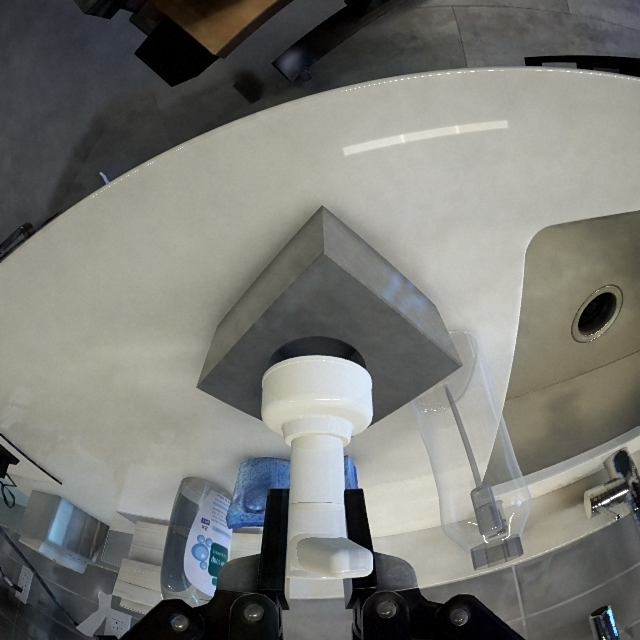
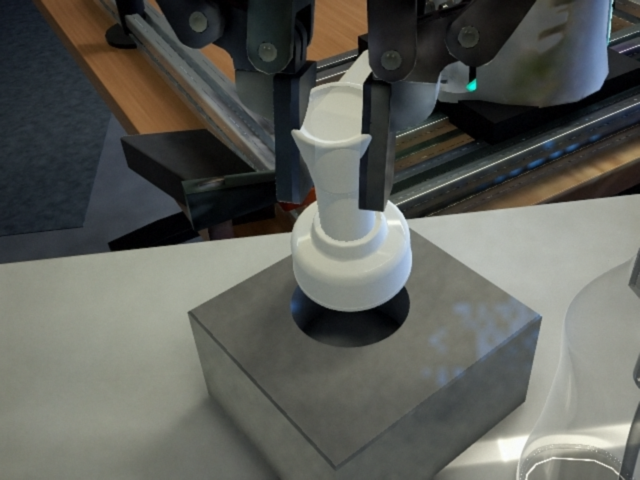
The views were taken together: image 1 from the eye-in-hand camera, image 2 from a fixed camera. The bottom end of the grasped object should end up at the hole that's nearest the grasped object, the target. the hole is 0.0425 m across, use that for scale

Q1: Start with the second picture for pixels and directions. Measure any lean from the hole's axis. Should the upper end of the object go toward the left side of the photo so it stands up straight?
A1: No

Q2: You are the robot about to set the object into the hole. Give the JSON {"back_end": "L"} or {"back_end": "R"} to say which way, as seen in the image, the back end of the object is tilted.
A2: {"back_end": "L"}

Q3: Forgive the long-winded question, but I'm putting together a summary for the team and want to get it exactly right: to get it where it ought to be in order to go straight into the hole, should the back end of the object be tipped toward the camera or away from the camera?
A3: Away

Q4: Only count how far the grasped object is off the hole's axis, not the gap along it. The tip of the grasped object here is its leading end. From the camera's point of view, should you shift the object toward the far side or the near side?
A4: The near side

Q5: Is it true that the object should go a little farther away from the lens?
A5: No

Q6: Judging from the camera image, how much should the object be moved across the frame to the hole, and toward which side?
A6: 2 mm toward the left
